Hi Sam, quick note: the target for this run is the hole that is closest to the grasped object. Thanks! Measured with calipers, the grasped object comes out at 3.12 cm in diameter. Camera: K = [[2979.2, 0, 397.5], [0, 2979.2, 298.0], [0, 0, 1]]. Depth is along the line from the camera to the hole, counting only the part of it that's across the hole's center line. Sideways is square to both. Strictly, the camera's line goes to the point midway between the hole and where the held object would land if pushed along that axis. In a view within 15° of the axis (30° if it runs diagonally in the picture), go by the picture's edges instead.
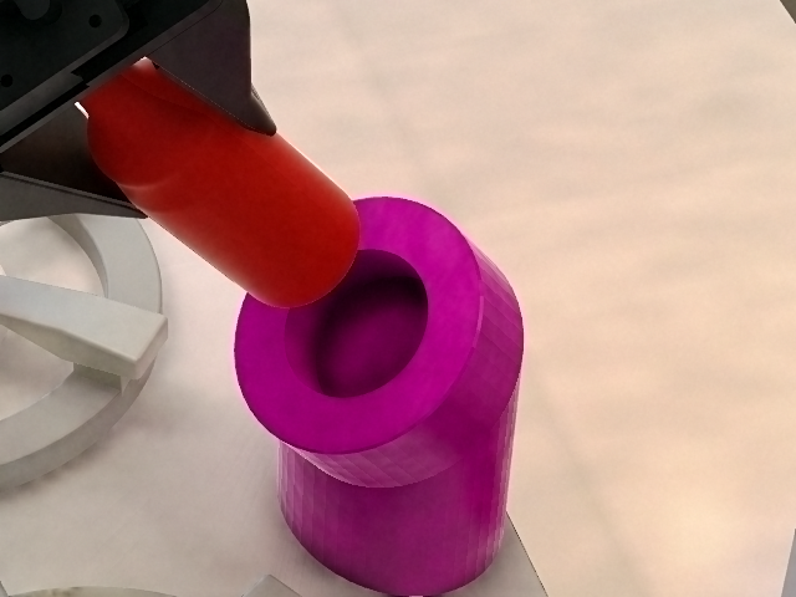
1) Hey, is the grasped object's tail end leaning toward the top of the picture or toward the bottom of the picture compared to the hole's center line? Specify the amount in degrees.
down, 0.7 degrees
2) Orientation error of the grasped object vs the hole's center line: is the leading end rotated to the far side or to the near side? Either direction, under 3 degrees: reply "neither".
neither
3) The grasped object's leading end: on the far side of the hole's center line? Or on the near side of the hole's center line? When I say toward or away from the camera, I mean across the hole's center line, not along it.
far side
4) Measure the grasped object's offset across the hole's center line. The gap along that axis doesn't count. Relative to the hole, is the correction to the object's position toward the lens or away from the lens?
Toward the lens
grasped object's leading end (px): (301, 246)
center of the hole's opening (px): (355, 322)
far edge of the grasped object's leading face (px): (259, 210)
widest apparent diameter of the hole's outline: 160 px
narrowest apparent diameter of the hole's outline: 131 px
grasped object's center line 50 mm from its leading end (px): (191, 155)
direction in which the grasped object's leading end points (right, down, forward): [0.44, 0.37, 0.82]
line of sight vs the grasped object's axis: 36.9 degrees
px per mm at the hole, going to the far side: 3.6
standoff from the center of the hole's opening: 19.3 mm
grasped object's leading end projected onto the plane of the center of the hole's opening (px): (339, 278)
